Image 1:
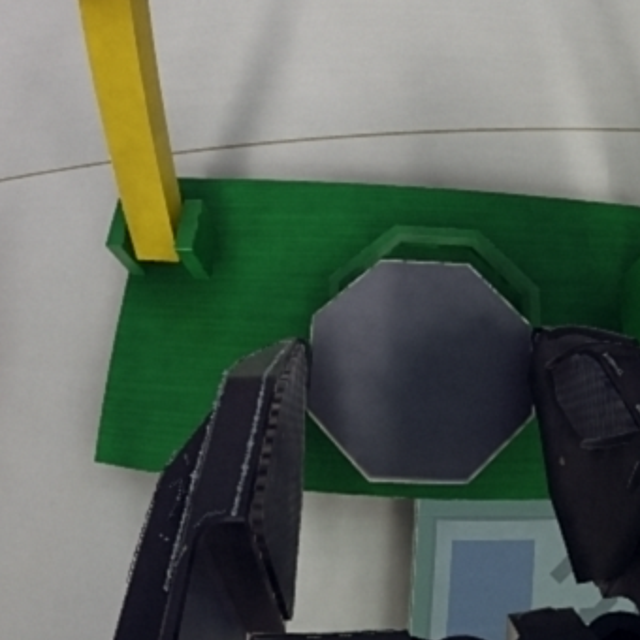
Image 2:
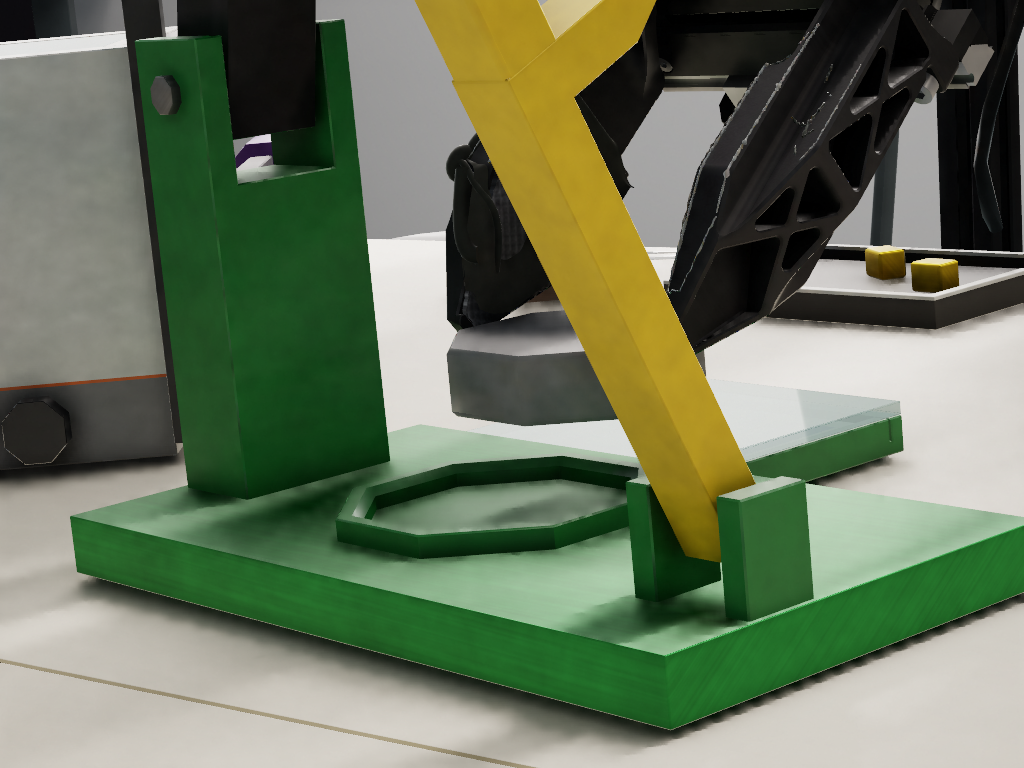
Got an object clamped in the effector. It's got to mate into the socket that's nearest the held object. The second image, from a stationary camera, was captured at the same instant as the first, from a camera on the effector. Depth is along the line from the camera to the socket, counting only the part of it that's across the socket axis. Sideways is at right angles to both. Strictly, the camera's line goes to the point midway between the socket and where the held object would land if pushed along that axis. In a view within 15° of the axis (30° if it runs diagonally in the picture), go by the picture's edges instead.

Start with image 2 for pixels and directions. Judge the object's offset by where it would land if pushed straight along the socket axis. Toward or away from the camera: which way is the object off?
Away from the camera

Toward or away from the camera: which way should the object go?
Toward the camera
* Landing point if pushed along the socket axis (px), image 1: (412, 391)
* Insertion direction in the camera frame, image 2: [0.09, 0.98, 0.19]
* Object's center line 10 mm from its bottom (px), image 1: (422, 367)

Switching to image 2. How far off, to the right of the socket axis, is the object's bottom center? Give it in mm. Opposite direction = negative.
+16
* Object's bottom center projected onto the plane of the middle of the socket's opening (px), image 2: (588, 473)
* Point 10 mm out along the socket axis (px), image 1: (440, 311)
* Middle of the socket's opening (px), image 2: (498, 491)
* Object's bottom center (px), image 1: (417, 378)
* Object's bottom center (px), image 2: (581, 396)
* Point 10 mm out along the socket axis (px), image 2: (493, 435)
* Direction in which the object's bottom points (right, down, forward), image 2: [0.09, 0.98, 0.19]
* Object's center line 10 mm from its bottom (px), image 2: (576, 340)
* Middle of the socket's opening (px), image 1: (435, 324)
